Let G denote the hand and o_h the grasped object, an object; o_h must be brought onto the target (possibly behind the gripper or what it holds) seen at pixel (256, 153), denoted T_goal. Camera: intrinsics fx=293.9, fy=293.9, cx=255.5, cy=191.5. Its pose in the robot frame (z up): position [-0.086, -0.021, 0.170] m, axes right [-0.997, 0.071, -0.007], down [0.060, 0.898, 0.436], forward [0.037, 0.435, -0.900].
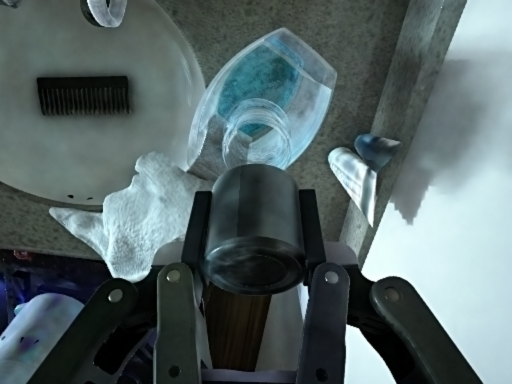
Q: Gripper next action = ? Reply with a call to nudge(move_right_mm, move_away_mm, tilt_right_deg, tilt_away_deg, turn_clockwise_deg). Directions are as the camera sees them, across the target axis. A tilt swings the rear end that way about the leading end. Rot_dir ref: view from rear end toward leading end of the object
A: nudge(0.0, -17.1, 0, -19, 0)

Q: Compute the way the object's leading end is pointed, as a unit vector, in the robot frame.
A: [-0.03, -0.32, -0.95]

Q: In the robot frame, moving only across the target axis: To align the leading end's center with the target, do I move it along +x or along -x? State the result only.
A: -x

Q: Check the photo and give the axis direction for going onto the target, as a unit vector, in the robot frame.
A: [0.00, 0.00, -1.00]

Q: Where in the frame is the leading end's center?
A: (256, 196)

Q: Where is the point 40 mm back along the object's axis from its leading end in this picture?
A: (255, 269)

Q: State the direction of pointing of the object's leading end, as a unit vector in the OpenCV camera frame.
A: [0.01, -0.70, 0.71]

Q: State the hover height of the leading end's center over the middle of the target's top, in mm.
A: 14.0 mm

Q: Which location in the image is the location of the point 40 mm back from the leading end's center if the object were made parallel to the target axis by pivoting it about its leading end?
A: (255, 245)

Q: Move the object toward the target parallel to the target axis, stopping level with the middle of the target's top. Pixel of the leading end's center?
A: (256, 184)
